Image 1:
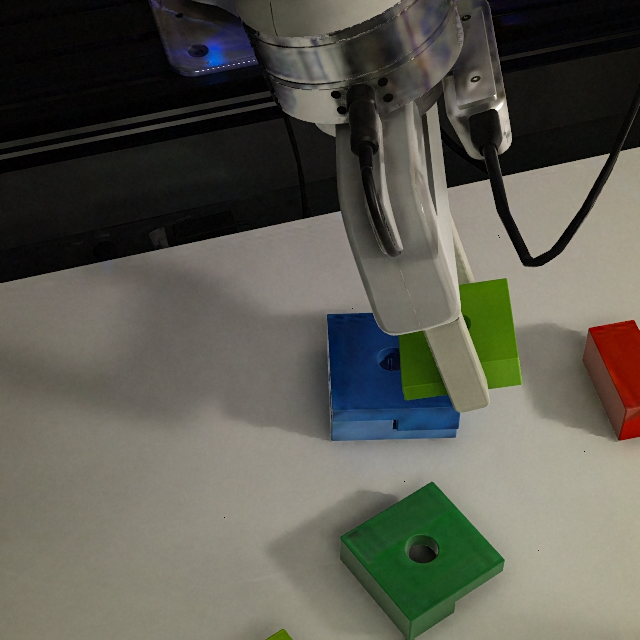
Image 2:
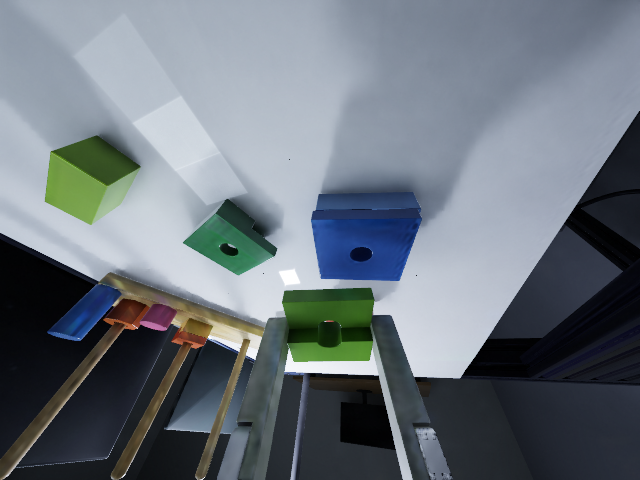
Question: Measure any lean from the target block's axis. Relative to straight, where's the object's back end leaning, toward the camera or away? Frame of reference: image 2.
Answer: It's leaning toward the camera.
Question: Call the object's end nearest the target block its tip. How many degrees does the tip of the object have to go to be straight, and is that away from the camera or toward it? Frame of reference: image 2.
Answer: 10°, toward the camera
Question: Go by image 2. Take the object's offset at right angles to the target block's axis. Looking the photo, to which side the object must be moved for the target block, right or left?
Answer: Right
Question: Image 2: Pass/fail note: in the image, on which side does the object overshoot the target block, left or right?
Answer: Left
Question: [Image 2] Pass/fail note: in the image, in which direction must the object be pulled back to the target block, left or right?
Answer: Right
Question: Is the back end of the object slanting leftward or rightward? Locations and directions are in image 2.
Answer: It slants rightward.
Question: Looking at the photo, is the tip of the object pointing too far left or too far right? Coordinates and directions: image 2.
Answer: It's pointing too far left.
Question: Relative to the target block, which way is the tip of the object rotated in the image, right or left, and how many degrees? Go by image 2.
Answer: Left, 6 degrees
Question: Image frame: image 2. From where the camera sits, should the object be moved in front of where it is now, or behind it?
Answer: in front
